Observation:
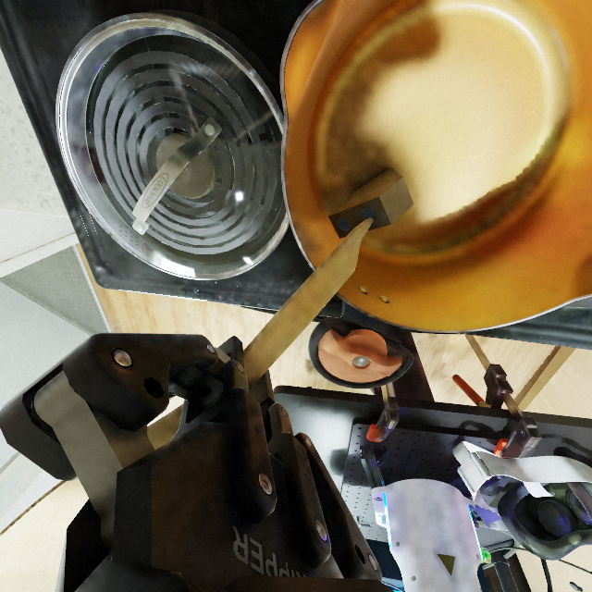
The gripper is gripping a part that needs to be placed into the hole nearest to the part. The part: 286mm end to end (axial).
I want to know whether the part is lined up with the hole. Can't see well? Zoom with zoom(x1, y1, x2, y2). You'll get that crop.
zoom(310, 180, 410, 280)
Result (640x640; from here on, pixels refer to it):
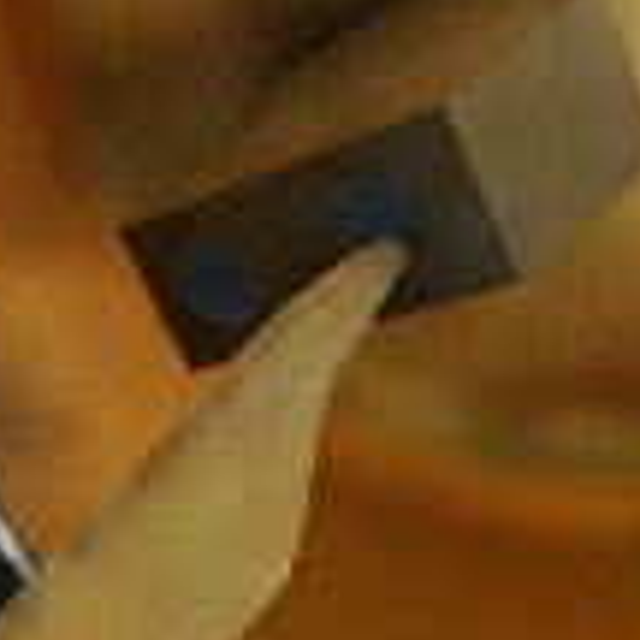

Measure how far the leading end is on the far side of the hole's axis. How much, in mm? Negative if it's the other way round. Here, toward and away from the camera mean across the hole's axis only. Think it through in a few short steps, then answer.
Leading end at [390, 249], hole at [378, 230]
Gap along the axis ≈ 5.1 mm
Pushed straight in, it lands at [413, 230]
Its miss has a component of 27.8 px nearer to the camera
Scale that way ≈ 6.53 px/mm
Offset = 27.8 / 6.53 = 4.3 mm
Answer: -4.3

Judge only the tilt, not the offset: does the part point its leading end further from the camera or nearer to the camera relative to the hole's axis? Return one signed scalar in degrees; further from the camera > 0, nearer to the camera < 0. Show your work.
If it were straight, the part would be seen about 42° from end-on
It's seen about 46° from end-on
Its tail end leans 46 - 42 = 4° further from the camera, so its leading end points nearer to the camera
Answer: -4

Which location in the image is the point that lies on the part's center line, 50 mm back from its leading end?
[152, 507]

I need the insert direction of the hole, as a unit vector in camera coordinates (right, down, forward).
[0.67, -0.59, 0.44]

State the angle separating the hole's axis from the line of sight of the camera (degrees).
42 deg

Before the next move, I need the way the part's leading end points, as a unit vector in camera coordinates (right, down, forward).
[0.63, -0.68, 0.38]
